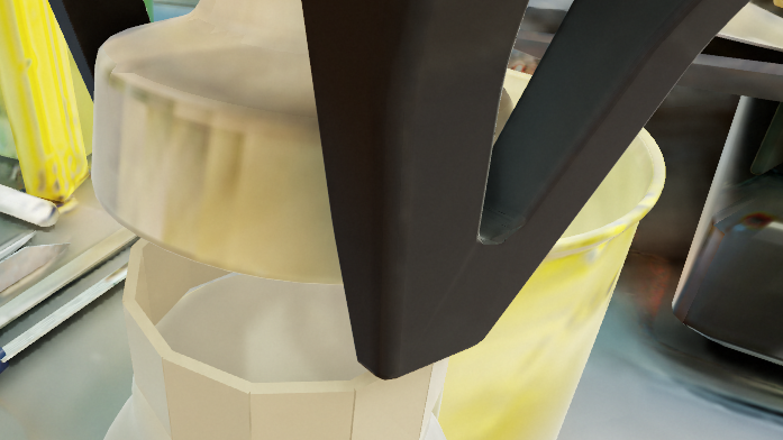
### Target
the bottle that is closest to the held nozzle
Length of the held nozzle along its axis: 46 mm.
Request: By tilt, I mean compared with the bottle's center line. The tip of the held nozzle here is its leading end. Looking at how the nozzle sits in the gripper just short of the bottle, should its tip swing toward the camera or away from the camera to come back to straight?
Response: Its tip should swing 10° away from the camera.
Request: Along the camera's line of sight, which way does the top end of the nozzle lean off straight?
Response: Away from the camera
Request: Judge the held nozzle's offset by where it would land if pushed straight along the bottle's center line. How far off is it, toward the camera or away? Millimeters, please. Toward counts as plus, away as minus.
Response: -5 mm
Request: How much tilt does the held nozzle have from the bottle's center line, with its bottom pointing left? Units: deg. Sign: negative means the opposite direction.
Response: +5
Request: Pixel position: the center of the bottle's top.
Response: (286, 268)
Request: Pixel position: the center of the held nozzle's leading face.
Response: (280, 198)
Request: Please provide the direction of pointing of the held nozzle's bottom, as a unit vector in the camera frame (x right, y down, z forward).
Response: [-0.05, 0.90, 0.44]
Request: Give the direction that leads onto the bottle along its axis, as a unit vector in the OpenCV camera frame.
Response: [0.05, 0.81, 0.59]
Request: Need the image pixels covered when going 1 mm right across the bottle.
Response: 8.6
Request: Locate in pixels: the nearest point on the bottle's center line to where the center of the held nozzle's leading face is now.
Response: (287, 222)
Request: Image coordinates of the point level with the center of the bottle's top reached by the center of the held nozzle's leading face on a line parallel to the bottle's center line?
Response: (279, 243)
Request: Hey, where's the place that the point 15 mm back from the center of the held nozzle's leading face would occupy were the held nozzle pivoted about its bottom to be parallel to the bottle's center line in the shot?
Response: (280, 80)
